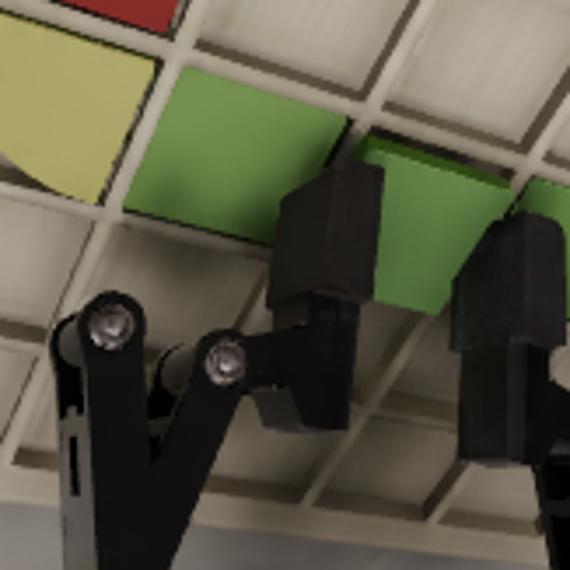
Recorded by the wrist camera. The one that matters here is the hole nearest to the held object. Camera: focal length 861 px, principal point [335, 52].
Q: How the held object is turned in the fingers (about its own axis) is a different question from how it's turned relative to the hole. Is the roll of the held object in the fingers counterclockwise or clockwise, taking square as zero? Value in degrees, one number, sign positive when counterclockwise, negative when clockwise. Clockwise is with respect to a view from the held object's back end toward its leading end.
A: 0

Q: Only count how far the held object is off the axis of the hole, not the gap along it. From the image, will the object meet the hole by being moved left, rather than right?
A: No

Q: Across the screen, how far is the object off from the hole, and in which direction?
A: 1.6 mm to the left

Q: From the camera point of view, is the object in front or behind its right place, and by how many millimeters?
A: In front, 2.1 mm

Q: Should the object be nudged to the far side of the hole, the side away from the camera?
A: Yes

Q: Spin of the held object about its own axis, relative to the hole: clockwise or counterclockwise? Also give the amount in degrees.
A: 0°
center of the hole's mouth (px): [407, 213]
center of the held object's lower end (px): [399, 222]
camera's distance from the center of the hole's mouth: 14.0 cm
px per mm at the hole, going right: 6.3
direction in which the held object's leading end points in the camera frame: [-0.17, -0.47, 0.87]

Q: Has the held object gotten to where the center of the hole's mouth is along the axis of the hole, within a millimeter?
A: no
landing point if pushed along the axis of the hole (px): [394, 207]
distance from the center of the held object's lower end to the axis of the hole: 2.6 mm
